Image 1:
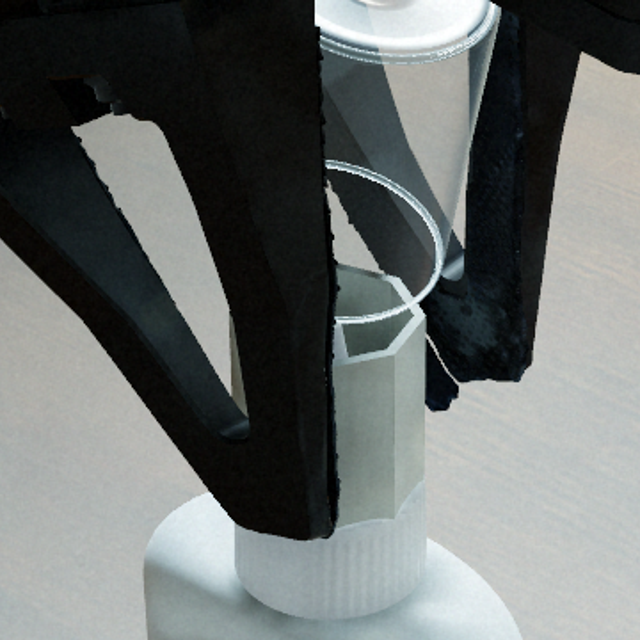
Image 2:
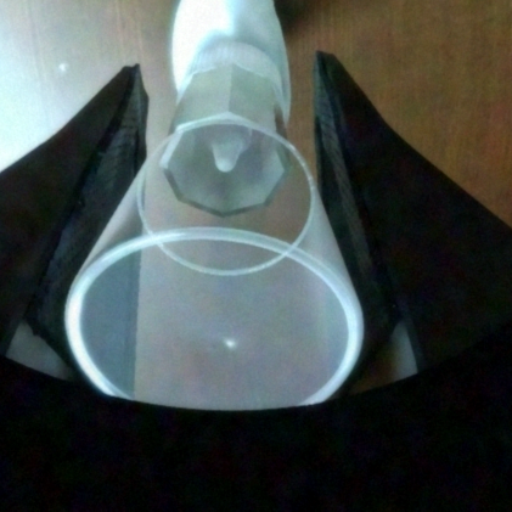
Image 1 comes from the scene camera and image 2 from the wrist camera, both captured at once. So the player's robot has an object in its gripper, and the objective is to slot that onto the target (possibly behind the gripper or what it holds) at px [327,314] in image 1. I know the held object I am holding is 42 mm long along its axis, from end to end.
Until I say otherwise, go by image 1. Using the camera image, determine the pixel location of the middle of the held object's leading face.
(324, 240)

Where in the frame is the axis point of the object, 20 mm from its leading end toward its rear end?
(349, 120)

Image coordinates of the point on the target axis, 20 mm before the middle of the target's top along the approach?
(325, 181)

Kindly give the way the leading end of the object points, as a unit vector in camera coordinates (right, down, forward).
[-0.16, 0.70, 0.70]

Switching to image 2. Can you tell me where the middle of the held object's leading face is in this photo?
(225, 201)

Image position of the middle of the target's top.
(225, 168)

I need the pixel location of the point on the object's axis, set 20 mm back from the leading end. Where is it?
(220, 254)

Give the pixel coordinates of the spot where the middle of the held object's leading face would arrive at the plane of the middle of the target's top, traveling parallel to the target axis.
(228, 166)

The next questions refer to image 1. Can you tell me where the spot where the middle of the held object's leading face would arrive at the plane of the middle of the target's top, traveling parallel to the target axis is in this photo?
(326, 316)

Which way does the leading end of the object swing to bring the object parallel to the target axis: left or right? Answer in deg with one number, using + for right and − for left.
+9.4

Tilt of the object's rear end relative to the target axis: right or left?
Right

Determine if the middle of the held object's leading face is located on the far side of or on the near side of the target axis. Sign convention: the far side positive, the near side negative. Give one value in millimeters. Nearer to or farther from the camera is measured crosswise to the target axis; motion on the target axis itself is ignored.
-0.7

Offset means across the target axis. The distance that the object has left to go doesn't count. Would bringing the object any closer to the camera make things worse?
Yes

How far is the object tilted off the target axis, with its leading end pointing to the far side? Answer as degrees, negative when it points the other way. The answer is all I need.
+10.1

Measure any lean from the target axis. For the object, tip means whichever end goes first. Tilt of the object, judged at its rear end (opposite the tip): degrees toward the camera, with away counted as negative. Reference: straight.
10.1°

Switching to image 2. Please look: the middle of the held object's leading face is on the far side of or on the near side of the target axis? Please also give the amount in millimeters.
Near side, 0.4 mm
